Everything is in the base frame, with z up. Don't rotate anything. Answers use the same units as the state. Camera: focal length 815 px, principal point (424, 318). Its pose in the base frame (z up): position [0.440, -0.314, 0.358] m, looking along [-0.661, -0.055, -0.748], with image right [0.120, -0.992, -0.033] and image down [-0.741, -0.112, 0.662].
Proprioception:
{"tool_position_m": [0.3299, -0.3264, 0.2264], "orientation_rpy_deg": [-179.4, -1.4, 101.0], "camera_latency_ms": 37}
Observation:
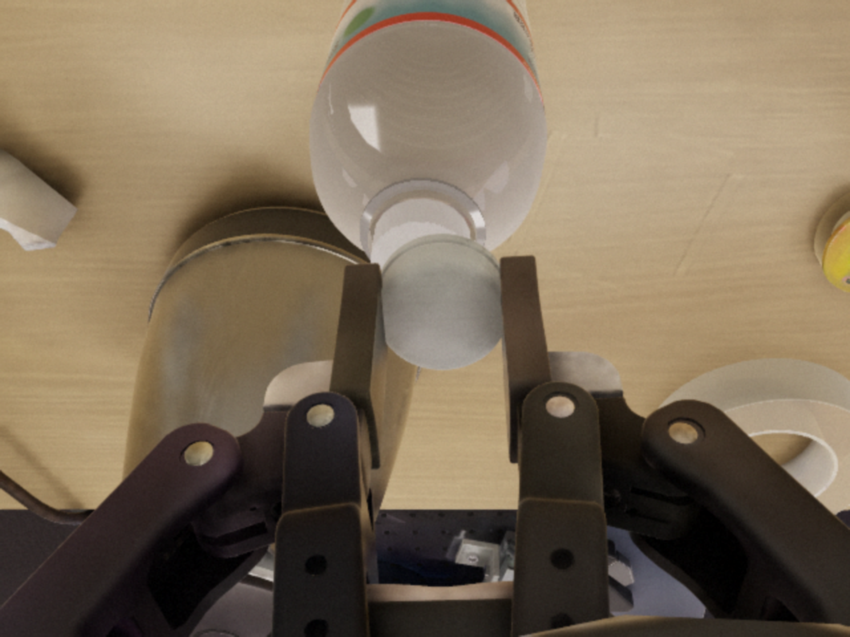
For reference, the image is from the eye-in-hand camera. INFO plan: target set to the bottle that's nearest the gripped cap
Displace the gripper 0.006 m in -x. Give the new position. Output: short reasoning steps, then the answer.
Now at [0.3299, -0.3264, 0.2264]
Move by [-0.0060, 0.0000, 0.0000]
x: 0.3299 - 0.0060 = 0.3239
y: -0.3264 + 0.0000 = -0.3264
z: 0.2264 + 0.0000 = 0.2264
Answer: [0.3239, -0.3264, 0.2264]
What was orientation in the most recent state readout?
[-179.4, -1.4, 101.0]
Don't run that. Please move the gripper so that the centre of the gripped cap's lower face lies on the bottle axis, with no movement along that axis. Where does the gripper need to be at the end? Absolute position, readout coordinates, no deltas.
[0.3322, -0.3213, 0.2264]
